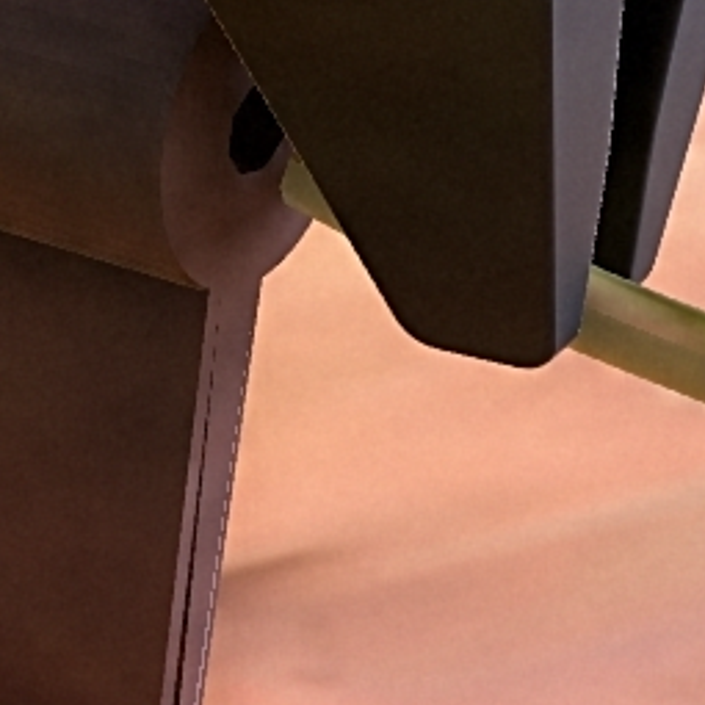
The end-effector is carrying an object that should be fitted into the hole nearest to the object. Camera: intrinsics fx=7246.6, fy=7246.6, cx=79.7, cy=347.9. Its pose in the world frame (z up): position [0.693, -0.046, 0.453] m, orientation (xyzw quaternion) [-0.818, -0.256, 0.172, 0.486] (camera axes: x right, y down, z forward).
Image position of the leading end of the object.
(301, 165)
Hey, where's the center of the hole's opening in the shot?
(259, 125)
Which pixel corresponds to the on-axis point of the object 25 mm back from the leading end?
(637, 323)
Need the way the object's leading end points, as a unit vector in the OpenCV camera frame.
[-0.83, -0.40, 0.38]
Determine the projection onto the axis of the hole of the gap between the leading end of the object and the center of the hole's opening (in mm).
2 mm
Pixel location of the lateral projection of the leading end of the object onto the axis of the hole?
(281, 132)
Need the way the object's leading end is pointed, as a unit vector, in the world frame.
[-0.98, -0.06, 0.21]
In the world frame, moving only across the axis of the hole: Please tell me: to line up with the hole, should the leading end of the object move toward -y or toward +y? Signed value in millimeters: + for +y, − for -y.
-2
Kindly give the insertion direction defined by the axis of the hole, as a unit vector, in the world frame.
[-1.00, 0.00, 0.00]
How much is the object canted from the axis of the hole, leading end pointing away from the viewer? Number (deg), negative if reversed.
-9
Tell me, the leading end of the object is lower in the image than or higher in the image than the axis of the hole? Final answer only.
Lower
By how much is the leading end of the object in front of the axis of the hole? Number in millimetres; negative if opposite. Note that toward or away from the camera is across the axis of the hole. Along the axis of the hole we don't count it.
-4
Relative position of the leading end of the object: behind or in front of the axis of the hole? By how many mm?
Behind, 4 mm
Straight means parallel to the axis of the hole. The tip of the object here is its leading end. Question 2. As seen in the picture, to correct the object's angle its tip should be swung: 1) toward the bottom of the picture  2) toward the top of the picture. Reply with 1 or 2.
1
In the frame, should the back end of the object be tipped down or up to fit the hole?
up
